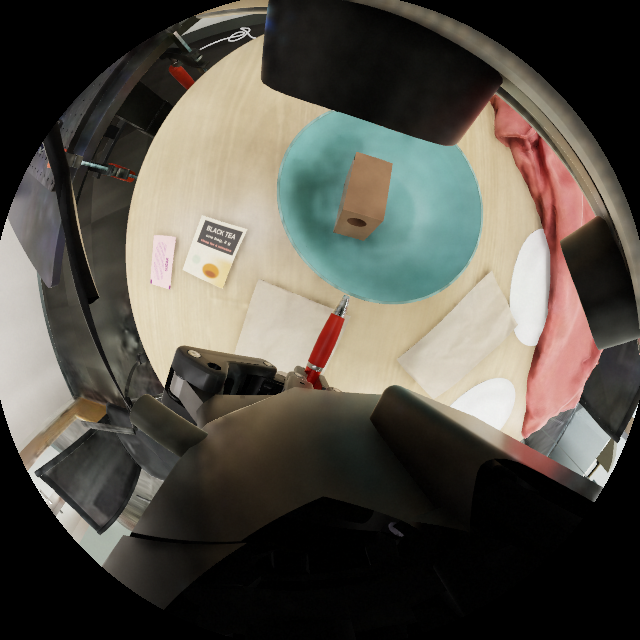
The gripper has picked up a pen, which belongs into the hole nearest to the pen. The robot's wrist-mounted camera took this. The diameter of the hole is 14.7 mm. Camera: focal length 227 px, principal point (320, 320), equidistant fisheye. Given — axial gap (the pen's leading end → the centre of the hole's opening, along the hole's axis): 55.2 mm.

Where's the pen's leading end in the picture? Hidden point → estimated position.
(347, 295)
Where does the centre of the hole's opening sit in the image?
(356, 222)
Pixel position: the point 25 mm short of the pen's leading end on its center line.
(332, 328)
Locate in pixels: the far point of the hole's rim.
(356, 226)
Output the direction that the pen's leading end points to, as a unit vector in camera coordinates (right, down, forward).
[0.41, -0.91, -0.07]
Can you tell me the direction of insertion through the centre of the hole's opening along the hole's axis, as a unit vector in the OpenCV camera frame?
[0.23, -0.97, -0.05]
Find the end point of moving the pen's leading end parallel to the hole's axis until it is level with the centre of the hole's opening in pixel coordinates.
(363, 222)
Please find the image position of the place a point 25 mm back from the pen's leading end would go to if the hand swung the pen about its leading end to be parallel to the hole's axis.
(338, 331)
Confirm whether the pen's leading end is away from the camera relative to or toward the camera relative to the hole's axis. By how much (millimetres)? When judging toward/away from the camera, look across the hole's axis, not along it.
3 mm toward
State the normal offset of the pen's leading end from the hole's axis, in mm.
6
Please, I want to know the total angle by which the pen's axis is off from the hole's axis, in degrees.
11
